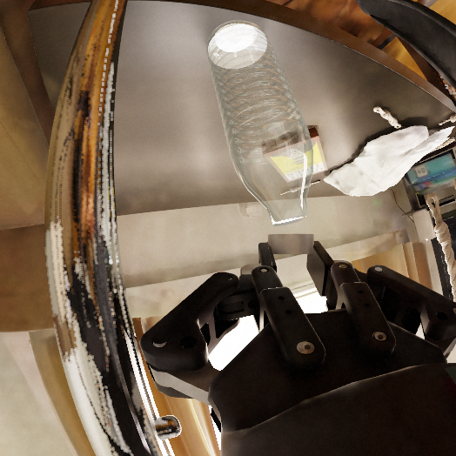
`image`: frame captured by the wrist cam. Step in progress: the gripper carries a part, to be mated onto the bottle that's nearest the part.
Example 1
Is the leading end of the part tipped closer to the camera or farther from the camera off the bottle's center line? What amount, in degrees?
5.4 degrees closer

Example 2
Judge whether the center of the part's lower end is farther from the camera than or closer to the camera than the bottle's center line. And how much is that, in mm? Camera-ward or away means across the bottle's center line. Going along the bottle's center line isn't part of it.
Hard to tell from this view: probably between 13 mm closer and 3 mm farther. I'd look again from closer, or from another side.

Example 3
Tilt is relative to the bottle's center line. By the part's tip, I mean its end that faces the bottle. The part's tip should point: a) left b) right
a

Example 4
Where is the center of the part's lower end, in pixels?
(290, 234)

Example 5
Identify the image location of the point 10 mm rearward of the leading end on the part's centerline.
(290, 250)

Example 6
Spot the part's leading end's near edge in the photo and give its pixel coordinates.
(289, 233)

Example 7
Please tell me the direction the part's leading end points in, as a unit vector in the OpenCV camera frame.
[0.00, -1.00, 0.04]

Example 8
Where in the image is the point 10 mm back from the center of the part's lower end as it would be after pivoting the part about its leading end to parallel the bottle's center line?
(294, 249)

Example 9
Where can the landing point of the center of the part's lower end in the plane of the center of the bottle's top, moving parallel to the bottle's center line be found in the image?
(287, 219)

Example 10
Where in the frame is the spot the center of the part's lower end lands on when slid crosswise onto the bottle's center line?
(294, 234)

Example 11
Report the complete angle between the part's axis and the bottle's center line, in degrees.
14.9
